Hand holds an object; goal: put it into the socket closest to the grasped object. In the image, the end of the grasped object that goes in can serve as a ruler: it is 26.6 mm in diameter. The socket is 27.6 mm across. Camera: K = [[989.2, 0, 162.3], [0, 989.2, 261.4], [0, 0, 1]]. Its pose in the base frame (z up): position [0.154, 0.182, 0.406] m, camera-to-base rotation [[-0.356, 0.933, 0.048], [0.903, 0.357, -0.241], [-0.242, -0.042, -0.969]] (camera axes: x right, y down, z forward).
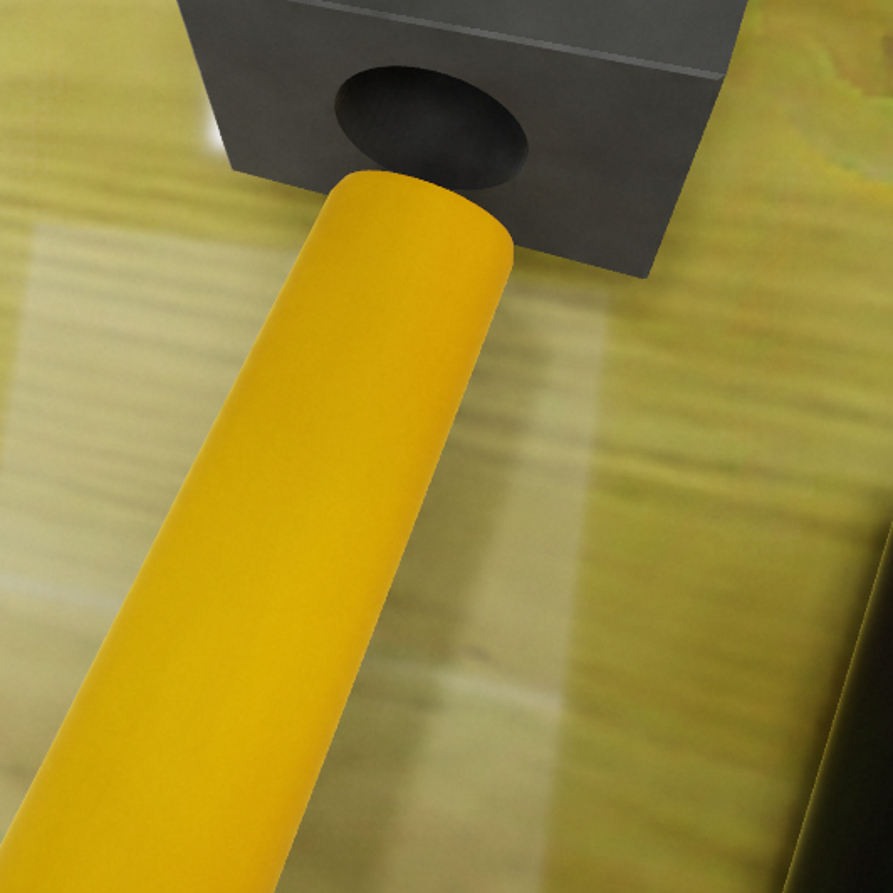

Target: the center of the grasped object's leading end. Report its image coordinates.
x=426, y=211
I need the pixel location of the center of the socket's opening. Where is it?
x=427, y=131
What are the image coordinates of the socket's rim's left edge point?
x=334, y=98
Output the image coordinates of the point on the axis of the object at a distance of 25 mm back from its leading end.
x=349, y=386
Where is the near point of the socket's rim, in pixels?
x=449, y=75
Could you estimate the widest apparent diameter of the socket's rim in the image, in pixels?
202
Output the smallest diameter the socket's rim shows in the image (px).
111
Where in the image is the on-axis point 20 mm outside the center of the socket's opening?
x=378, y=251
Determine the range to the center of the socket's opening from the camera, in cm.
14.5 cm
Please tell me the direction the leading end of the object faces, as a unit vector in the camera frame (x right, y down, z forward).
[0.44, -0.88, 0.20]
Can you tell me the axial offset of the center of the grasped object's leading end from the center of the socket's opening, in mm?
14.7
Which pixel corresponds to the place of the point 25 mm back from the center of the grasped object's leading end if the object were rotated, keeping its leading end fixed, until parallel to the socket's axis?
x=358, y=381
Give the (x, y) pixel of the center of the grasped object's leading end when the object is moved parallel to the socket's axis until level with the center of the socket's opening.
x=463, y=122
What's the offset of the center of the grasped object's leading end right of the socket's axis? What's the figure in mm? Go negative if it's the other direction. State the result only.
3.9
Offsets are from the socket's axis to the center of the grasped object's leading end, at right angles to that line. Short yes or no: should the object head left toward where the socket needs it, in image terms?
Yes
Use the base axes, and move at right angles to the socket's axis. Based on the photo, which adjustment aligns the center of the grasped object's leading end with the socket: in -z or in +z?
-z
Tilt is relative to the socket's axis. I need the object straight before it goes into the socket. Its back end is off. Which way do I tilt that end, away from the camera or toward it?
Toward the camera.
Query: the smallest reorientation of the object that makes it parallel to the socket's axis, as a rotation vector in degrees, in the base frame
[-1, -8, 2]
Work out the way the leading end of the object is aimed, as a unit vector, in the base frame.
[-0.96, 0.03, -0.27]
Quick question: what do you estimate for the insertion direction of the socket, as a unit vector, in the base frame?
[-0.92, 0.00, -0.40]
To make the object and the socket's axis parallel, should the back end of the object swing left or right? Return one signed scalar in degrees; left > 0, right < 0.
-2
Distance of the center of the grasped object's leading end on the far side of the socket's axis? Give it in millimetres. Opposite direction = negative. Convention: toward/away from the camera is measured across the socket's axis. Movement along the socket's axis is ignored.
-5.1
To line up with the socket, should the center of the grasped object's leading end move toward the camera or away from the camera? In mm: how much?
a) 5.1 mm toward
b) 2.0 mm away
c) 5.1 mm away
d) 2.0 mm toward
c
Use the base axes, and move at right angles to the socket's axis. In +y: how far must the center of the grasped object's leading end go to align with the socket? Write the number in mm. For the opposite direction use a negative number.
-4.1
